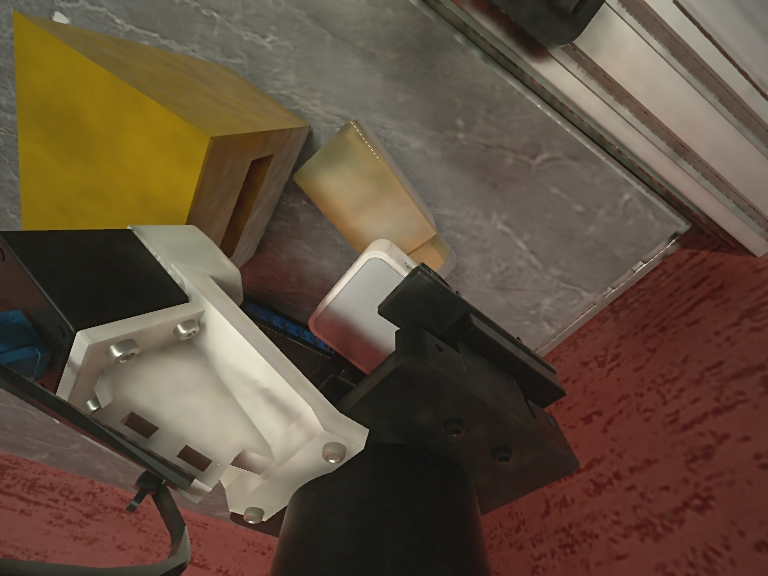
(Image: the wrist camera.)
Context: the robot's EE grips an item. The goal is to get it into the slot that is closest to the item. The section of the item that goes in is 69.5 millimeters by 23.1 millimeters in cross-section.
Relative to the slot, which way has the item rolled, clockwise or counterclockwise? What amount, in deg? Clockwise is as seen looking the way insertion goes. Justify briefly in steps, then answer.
Across its leading end, its midline runs from (312, 312) to (372, 243)
Matched to the slot, that would run from (313, 312) to (372, 243)
So it's rolled about 2° clockwise
Final answer: 2 degrees clockwise

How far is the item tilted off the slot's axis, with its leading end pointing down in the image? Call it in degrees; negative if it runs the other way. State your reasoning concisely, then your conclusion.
Leading end at (340, 280)
20 mm back along its center line: (366, 301)
If it were straight, that would be at (369, 297)
The difference has a component of 4.8 px down in the image
At about 1.69 px/mm, that's 4.8 / 1.69 = 2.8 mm
Its tail end leans asin(2.8 / 20) = 8° that way, so its leading end points up in the image
Final answer: -8

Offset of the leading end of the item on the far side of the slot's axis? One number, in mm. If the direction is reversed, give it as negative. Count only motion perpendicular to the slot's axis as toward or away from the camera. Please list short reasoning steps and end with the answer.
Leading end at (340, 280), slot at (240, 216)
Gap along the axis ≈ 63.9 mm
Pushed straight in, it lands at (235, 219)
Its miss has a component of 2.5 px towards the camera
Scale that way ≈ 0.58 px/mm
Offset = 2.5 / 0.58 = 4.3 mm
Final answer: -4.3

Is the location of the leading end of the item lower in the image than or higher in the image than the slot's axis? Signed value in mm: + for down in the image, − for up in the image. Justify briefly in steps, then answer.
Leading end at (340, 280), slot at (240, 216)
Gap along the axis ≈ 63.9 mm
Pushed straight in, it lands at (235, 219)
Its miss has a component of 4.9 px down in the image
Scale that way ≈ 1.86 px/mm
Offset = 4.9 / 1.86 = 2.6 mm
Final answer: 2.6

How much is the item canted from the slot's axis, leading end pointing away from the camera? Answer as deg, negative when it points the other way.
2

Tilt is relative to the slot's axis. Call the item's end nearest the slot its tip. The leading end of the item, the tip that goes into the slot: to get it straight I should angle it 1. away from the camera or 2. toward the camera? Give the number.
2

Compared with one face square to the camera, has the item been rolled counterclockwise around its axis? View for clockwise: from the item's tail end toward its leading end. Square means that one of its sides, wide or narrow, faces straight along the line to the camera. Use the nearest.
Yes
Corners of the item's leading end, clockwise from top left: (375, 237), (368, 249), (305, 322), (318, 304)
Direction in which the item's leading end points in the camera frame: [-0.76, -0.62, -0.18]
